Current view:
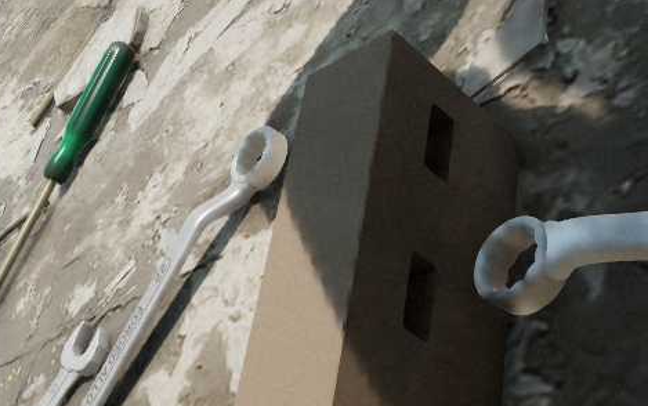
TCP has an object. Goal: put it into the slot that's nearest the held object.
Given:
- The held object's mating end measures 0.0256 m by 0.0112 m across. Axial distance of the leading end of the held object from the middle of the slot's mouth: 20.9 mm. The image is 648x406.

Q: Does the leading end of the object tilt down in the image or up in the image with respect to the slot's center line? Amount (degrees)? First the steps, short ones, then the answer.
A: Leading end at [485, 281]
30 mm back along its center line: [574, 242]
If it were straight, that would be at [582, 253]
The difference has a component of 13.4 px up in the image
At about 3.9 px/mm, that's 13.4 / 3.9 = 3.4 mm
Its tail end leans asin(3.4 / 30) = 7° that way, so its leading end points down in the image
Final answer: 7° down
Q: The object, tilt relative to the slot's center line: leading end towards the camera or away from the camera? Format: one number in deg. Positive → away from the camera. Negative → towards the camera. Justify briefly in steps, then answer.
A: Leading end at [485, 281]
30 mm back along its center line: [574, 242]
If it were straight, that would be at [582, 253]
The difference has a component of 2.8 px towards the camera
At about 1.86 px/mm, that's 2.8 / 1.86 = 1.5 mm
Its tail end leans asin(1.5 / 30) = 3° that way, so its leading end points away from the camera
Final answer: 3
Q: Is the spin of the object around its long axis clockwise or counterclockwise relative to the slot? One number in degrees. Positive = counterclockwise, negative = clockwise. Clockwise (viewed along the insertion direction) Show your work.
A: Across its leading end, its midline runs from [485, 299] to [485, 264]
Matched to the slot, that would run from [484, 299] to [485, 264]
So it's rolled about 2° counterclockwise
Final answer: 2
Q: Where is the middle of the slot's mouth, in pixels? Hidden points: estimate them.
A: [420, 296]
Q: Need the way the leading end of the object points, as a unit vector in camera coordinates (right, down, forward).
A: [-0.56, 0.38, 0.73]
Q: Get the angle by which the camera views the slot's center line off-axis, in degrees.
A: 54
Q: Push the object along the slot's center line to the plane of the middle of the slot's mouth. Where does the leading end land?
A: [425, 298]
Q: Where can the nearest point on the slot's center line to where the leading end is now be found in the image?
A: [479, 279]
